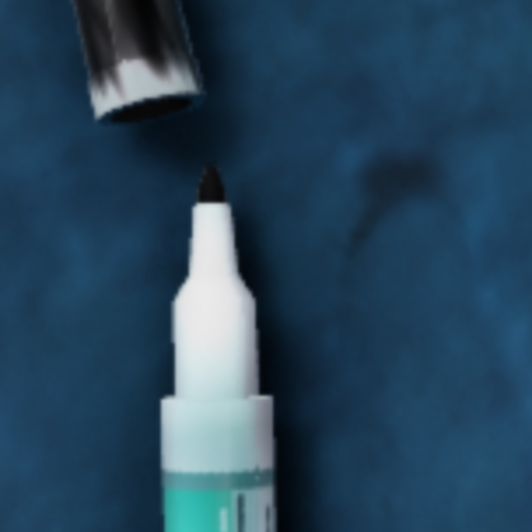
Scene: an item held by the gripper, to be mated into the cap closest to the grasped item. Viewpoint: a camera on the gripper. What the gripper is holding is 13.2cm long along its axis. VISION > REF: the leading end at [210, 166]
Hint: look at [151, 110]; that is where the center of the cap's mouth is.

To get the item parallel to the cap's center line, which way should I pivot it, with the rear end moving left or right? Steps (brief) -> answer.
Leading end at [210, 166]
30 mm back along its center line: [216, 369]
If it were straight, that would be at [254, 365]
The difference has a component of 38.6 px left
At about 6.91 px/mm, that's 38.6 / 6.91 = 5.6 mm
Its rear end leans asin(5.6 / 30) = 11° that way, so its leading end points right
Final answer: right
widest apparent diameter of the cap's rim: 86 px
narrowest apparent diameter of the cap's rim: 18 px
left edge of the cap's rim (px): [109, 120]
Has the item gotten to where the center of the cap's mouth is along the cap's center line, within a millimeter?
no
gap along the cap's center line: 10.1 mm
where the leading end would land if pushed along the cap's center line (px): [195, 100]
